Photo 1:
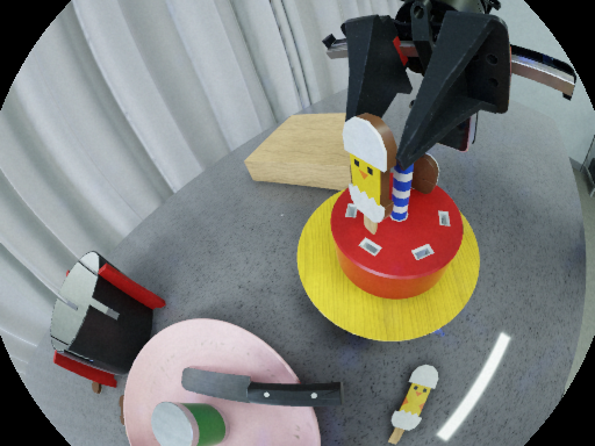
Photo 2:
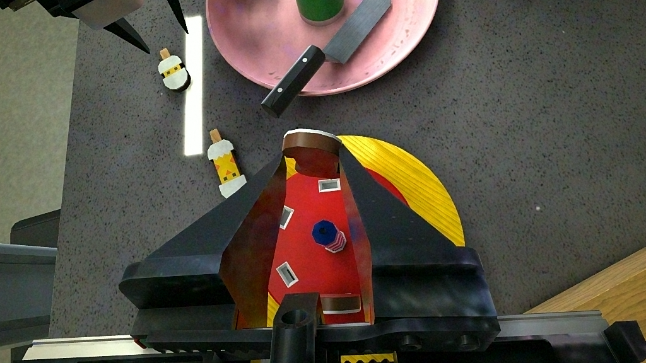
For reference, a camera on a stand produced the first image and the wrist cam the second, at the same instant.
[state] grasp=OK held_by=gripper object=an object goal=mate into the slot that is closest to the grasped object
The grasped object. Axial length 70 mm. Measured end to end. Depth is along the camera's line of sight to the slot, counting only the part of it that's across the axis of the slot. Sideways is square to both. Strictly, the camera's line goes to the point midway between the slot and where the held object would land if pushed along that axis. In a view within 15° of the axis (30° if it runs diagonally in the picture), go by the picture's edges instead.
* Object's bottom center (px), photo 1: (370, 230)
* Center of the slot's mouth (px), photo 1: (370, 246)
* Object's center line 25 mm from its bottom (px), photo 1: (370, 199)
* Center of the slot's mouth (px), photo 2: (329, 185)
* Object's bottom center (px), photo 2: (325, 177)
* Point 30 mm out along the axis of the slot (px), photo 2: (323, 172)
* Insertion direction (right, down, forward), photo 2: [0.13, 0.25, 0.96]
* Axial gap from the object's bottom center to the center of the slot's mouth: 17.6 mm
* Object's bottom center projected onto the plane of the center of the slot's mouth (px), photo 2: (329, 184)
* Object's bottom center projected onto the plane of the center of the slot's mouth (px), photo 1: (370, 246)

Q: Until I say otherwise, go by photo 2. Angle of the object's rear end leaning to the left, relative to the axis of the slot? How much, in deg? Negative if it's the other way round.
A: 0

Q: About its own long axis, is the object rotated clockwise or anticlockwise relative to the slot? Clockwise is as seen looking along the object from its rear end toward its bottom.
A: Clockwise

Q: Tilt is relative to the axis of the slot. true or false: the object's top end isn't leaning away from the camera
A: true

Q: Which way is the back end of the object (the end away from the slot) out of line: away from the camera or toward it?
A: Toward it

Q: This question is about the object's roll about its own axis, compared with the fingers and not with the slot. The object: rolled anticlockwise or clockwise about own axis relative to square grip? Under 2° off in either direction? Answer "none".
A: Clockwise

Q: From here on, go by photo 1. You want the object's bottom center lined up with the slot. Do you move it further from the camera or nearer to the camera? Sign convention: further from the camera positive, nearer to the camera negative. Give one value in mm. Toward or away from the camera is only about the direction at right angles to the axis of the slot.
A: 0.3
